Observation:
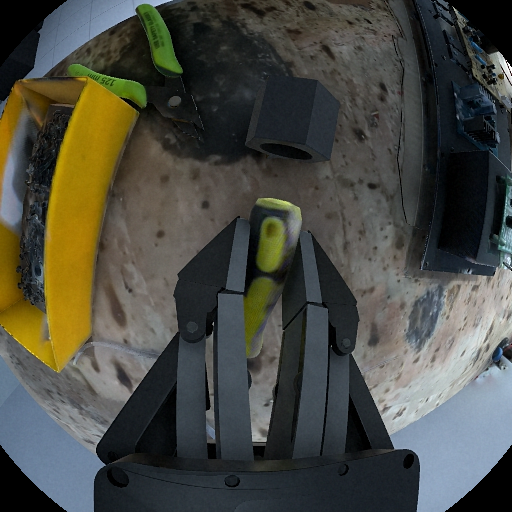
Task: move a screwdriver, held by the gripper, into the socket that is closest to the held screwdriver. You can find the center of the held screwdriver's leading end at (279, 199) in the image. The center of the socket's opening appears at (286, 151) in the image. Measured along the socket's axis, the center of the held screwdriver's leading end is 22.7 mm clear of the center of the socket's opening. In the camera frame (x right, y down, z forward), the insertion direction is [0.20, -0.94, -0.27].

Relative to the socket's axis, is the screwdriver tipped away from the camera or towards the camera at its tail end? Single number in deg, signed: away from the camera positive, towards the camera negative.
1
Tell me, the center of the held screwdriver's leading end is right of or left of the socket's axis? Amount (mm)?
right, 1.8 mm
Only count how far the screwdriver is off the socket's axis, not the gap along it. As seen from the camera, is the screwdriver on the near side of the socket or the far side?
near
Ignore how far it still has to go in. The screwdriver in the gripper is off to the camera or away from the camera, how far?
To the camera, 3.9 mm.
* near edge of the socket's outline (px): (287, 145)
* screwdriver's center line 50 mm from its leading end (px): (257, 300)
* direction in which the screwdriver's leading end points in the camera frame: [0.20, -0.94, -0.29]
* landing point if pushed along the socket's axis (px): (290, 150)
